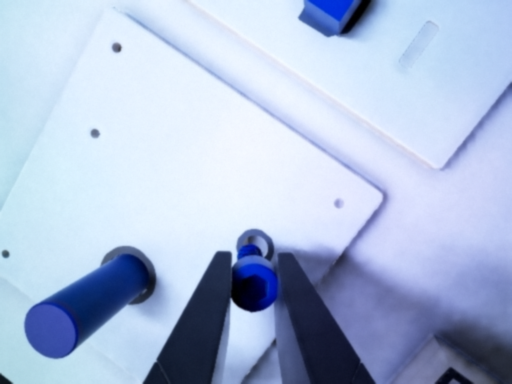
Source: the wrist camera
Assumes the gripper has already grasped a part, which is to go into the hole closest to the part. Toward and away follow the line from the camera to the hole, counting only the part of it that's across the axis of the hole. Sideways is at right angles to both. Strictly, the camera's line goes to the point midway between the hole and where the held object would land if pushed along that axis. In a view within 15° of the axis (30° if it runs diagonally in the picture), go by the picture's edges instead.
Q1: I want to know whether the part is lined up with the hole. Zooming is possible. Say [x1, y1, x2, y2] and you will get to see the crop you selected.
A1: [180, 210, 280, 310]
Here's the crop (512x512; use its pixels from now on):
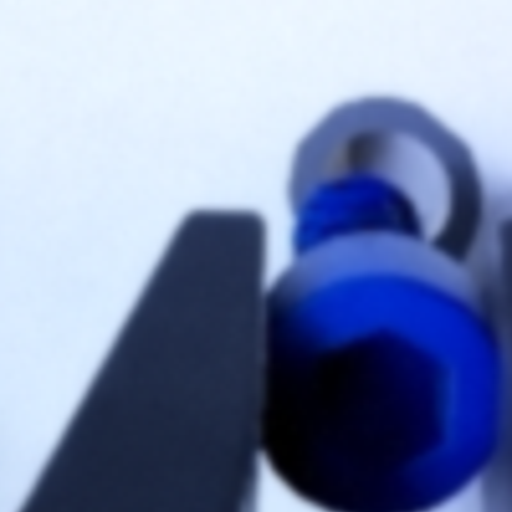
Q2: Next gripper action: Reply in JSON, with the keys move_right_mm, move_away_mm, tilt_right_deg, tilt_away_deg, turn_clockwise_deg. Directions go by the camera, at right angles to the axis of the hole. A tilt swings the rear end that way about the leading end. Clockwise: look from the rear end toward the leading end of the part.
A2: {"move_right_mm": 0.1, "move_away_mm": -0.4, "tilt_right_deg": -10, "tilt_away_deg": 8, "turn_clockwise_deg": 0}
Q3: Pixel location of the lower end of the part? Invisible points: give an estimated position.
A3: (357, 235)
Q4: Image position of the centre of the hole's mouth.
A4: (384, 194)
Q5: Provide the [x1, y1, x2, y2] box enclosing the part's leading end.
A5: [292, 172, 421, 298]
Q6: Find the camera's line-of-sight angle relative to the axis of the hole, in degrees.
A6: 19°
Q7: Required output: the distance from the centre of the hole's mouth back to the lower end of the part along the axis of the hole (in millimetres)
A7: 8 mm
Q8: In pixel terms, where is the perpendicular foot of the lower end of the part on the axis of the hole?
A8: (362, 231)
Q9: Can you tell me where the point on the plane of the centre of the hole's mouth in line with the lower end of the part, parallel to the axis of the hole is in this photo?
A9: (380, 198)
